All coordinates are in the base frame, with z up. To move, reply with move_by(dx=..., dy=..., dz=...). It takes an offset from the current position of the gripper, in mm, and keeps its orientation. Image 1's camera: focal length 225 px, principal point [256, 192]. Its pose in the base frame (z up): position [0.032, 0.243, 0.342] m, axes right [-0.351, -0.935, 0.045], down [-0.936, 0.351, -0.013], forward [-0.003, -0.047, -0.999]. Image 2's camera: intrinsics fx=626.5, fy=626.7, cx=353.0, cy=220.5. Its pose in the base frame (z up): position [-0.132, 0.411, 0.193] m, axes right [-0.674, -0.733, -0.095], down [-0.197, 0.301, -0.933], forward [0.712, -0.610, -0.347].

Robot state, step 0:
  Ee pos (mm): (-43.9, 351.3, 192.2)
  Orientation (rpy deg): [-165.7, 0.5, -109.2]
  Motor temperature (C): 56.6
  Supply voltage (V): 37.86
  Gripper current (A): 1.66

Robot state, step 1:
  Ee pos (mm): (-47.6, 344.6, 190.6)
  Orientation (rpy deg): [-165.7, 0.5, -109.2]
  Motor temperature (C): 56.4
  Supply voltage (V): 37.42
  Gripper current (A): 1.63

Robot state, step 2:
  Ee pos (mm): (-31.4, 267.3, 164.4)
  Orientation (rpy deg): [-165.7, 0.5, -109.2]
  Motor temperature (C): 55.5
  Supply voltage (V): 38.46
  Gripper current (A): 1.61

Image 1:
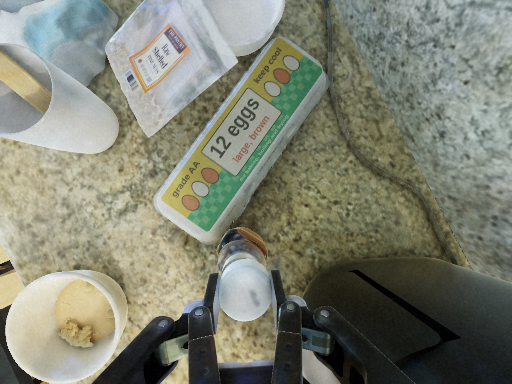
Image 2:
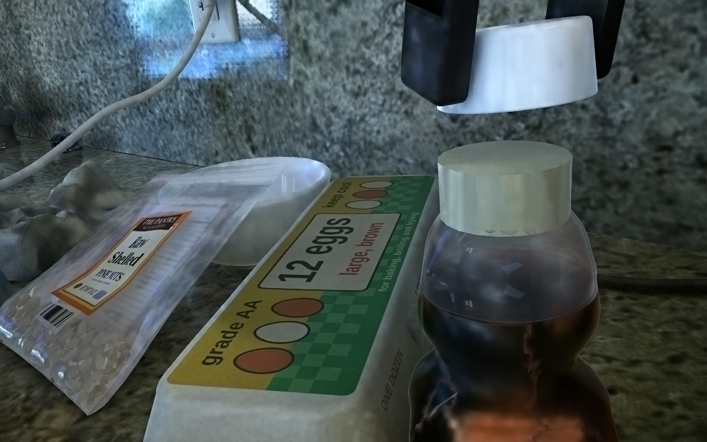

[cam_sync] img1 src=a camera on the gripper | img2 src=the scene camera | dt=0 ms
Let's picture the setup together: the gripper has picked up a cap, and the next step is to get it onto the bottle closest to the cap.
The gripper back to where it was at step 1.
move_by(dx=-16.2, dy=77.3, dz=26.2)
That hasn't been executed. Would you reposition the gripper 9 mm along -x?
move_by(dx=-9.0, dy=0.0, dz=0.0)
